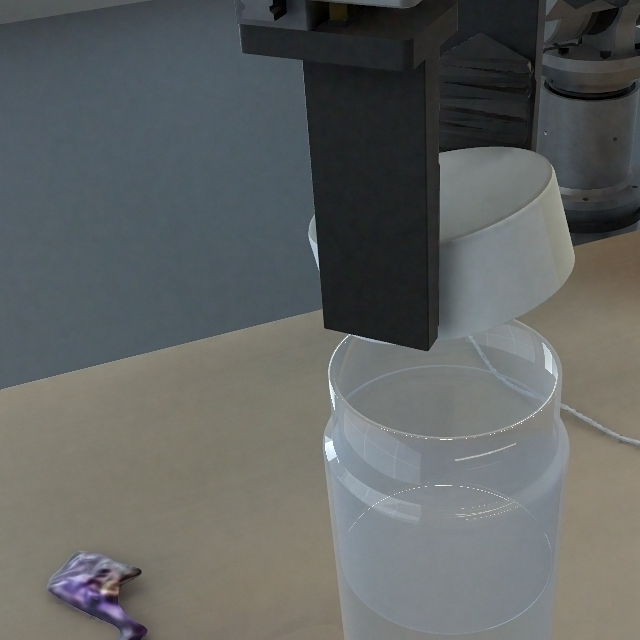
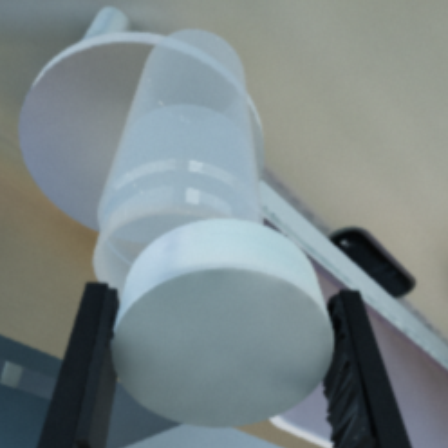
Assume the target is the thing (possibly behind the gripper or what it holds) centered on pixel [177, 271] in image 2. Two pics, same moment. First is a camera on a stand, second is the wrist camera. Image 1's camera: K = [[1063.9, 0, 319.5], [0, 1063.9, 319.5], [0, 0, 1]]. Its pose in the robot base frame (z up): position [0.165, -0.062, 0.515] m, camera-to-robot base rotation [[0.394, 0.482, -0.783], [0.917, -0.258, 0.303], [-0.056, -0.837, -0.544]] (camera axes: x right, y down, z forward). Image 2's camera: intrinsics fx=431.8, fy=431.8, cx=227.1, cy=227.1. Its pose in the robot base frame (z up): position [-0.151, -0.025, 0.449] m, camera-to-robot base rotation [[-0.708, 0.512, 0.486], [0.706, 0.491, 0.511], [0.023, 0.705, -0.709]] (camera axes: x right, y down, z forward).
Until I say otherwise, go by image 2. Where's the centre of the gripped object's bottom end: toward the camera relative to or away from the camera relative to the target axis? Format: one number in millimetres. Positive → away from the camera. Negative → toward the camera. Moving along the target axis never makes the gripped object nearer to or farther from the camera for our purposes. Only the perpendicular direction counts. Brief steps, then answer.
Image 2: leading end at (221, 302), target at (177, 271)
Image 1: leading end at (451, 281), target at (443, 366)
Let g be the gap along the axis, d the offset away from image 2's camera, and s the offset to the right in image 2
s ≈ 16.9 mm
In image 2 it looks 10.0 mm out along the axis: 0.77 g + 0.63 d - 0.04 s = 10.0
In image 1 it looks 1.8 mm across the axis (right is positive): 0.94 d + 0.33 s = 1.8
Solving: g = 17.2 mm, d = -4.0 mm
=> -4.0

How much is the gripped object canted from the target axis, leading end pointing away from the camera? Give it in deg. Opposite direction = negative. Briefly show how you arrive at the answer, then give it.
If it were straight, the gripped object would be seen about 55° from end-on
It's seen about 40° from end-on
Its rear end leans 55 - 40 = 15° toward the camera, so its leading end points away from the camera
=> +15

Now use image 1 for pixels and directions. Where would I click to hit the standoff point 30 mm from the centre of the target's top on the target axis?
(444, 273)

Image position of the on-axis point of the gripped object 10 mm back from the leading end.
(442, 249)

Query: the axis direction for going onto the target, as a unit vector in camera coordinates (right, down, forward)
[0.06, 0.84, 0.54]

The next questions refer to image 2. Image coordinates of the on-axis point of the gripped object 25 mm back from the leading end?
(224, 355)

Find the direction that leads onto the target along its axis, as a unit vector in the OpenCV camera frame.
[-0.02, -0.71, 0.71]

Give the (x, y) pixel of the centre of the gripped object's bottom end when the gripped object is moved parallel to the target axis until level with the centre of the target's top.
(221, 265)

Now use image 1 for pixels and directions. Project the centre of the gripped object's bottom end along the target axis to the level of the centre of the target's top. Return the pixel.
(450, 331)
